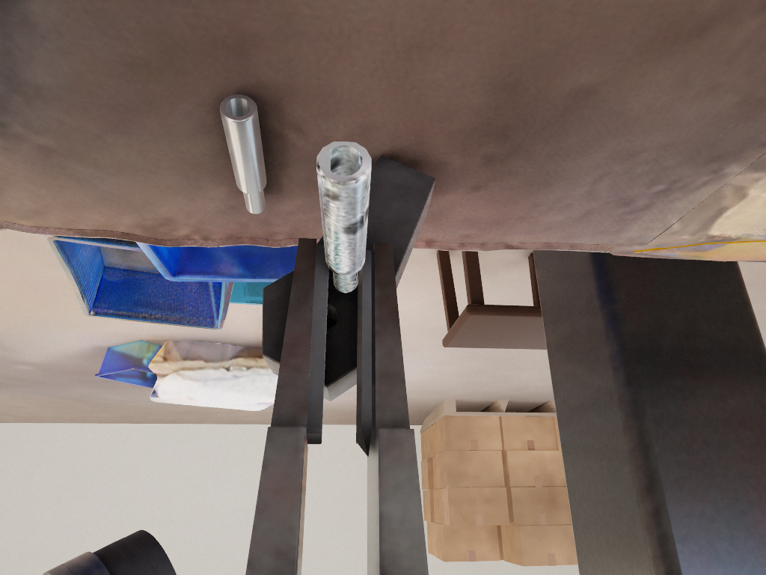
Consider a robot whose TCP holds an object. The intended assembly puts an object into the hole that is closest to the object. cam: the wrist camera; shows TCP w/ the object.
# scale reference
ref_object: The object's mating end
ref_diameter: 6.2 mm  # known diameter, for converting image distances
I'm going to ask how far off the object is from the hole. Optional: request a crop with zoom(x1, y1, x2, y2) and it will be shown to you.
zoom(270, 220, 430, 380)
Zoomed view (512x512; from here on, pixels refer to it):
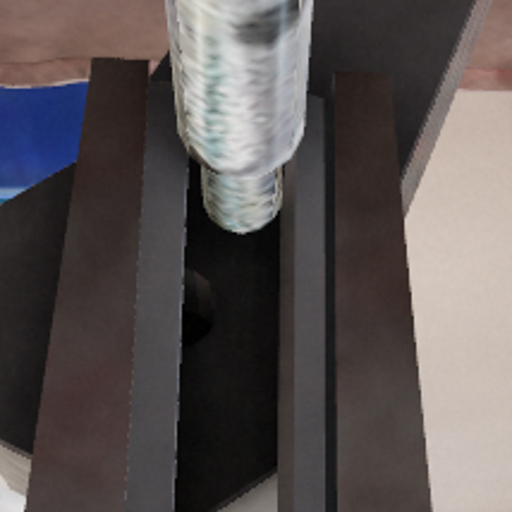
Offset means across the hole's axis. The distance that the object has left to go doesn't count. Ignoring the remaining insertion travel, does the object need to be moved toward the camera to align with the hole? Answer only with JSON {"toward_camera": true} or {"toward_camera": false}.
{"toward_camera": true}
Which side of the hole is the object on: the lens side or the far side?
the far side
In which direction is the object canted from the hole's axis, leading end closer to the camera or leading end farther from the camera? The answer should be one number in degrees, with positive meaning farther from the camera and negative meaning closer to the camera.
1
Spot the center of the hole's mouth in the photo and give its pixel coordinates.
(173, 307)
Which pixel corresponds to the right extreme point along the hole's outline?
(218, 303)
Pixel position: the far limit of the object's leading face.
(238, 163)
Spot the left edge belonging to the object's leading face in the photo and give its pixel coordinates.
(203, 202)
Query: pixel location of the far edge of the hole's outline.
(169, 266)
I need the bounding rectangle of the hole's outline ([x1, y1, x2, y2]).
[129, 266, 217, 349]
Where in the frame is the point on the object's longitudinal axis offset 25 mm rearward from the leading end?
(240, 45)
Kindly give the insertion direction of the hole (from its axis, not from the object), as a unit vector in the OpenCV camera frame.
[-0.05, 0.40, 0.92]
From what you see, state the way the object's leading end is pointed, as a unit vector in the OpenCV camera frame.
[-0.06, 0.38, 0.92]
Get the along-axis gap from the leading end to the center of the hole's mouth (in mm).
4.4 mm
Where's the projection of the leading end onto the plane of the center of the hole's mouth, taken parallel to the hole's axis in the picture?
(243, 221)
